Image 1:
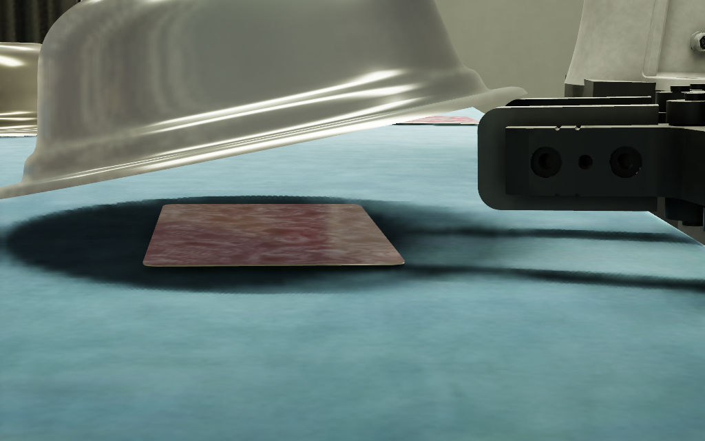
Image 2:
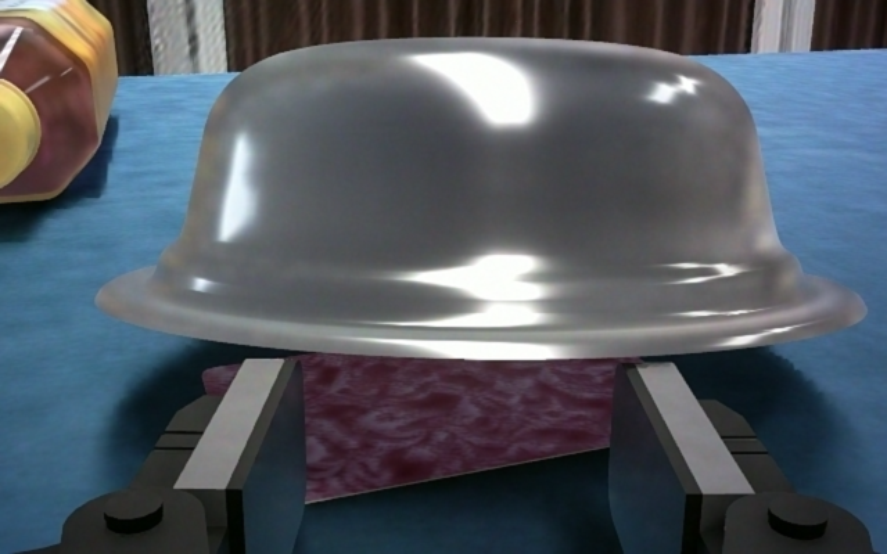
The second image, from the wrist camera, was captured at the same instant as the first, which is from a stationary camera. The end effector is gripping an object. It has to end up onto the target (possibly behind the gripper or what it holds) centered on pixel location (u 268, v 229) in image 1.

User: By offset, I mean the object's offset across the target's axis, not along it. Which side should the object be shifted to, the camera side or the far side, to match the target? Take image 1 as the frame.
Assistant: The camera side, 6.7 mm.
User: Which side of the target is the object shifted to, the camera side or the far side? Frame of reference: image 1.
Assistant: The far side, 6.7 mm.
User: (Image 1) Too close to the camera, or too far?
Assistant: Too far.
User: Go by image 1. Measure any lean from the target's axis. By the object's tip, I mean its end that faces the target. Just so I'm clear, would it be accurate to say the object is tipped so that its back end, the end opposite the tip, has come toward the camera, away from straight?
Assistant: No
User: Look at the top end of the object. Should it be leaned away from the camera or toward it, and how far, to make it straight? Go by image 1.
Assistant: Toward the camera, 4 degrees
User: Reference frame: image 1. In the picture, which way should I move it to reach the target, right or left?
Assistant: right
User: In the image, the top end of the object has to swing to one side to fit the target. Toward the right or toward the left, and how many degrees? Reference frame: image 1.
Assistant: Toward the right, 12°
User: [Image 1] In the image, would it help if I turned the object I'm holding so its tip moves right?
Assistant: No
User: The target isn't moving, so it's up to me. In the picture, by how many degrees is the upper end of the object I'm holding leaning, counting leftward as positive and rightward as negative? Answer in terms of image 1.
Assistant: 12°
